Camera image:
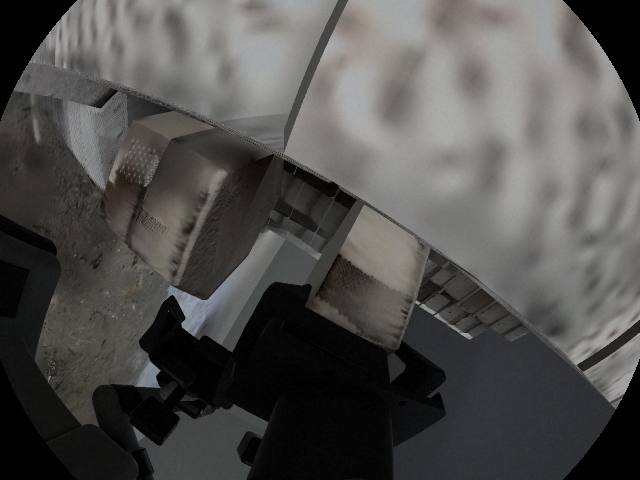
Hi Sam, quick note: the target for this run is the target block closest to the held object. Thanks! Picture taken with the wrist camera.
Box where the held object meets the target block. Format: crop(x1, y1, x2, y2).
crop(90, 80, 440, 430)
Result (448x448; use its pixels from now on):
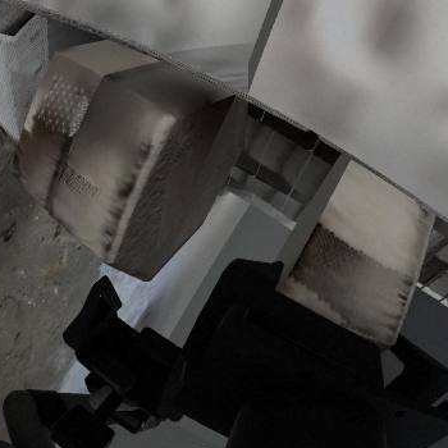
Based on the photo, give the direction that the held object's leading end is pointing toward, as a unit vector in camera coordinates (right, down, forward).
[-0.86, -0.52, 0.00]
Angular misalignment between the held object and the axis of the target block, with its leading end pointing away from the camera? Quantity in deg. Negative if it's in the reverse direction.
-0.8
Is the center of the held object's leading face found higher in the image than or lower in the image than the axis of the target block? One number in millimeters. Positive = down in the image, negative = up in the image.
-1.5
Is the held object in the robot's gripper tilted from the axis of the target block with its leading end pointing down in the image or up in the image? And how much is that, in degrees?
0.7 degrees up
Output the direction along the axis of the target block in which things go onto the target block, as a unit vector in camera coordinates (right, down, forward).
[-0.86, -0.51, 0.01]
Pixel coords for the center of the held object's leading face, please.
[288, 245]
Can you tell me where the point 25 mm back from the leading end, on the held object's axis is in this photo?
[313, 260]
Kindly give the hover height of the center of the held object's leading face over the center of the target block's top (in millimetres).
102.1
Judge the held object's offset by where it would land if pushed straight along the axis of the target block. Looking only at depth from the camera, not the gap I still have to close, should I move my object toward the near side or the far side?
Toward the far side.
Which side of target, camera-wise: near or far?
Near.
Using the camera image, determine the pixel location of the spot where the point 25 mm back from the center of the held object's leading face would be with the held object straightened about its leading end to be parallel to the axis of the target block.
[313, 260]
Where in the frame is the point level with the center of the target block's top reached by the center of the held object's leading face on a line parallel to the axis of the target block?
[189, 186]
